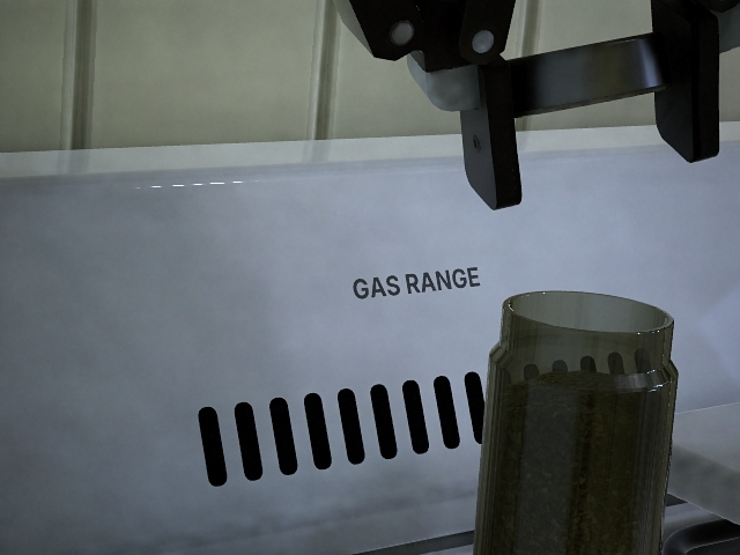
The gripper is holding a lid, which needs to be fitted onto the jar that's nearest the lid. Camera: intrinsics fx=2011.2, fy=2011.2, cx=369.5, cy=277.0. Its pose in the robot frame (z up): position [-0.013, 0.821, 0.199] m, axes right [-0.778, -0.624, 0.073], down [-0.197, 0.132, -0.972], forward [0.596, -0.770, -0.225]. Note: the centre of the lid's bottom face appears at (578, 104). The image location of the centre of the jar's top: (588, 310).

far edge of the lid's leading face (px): (582, 101)
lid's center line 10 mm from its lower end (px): (571, 63)
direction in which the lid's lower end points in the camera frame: [0.19, 0.98, 0.09]
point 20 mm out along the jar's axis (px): (596, 227)
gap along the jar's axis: 45.9 mm
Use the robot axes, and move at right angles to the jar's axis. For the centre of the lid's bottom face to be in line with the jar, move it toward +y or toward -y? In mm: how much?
+y, 11.8 mm
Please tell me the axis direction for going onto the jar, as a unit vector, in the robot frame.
[0.00, 0.00, -1.00]
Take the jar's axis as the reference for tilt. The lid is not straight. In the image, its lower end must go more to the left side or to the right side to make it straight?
left
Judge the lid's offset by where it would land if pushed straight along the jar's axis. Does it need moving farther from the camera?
No.
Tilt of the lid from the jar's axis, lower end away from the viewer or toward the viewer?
toward
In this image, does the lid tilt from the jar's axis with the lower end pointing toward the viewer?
yes
